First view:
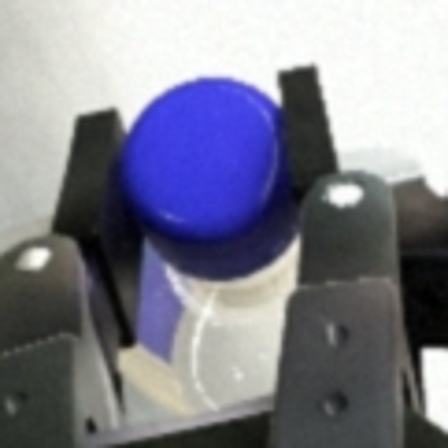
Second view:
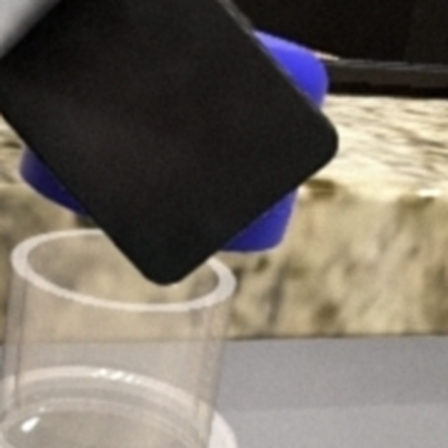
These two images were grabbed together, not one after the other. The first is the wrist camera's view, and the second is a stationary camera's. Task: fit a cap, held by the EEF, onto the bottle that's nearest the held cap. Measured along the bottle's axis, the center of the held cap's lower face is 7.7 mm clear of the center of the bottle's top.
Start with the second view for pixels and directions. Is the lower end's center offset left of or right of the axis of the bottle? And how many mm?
2.0 mm right
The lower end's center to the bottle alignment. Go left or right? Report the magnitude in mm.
2.0 mm left
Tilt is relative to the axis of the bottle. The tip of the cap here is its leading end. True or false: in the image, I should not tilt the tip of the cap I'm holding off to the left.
True
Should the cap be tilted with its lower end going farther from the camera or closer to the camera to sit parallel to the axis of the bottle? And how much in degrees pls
2° farther
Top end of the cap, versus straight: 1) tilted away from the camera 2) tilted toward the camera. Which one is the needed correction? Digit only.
2
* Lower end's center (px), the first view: [225, 196]
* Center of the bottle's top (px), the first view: [235, 217]
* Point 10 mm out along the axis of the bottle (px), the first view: [230, 203]
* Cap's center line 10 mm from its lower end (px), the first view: [215, 173]
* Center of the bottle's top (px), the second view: [122, 266]
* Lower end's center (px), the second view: [149, 201]
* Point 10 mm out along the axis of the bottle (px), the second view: [133, 181]
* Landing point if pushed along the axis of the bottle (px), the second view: [140, 266]
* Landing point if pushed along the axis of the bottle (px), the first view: [229, 207]
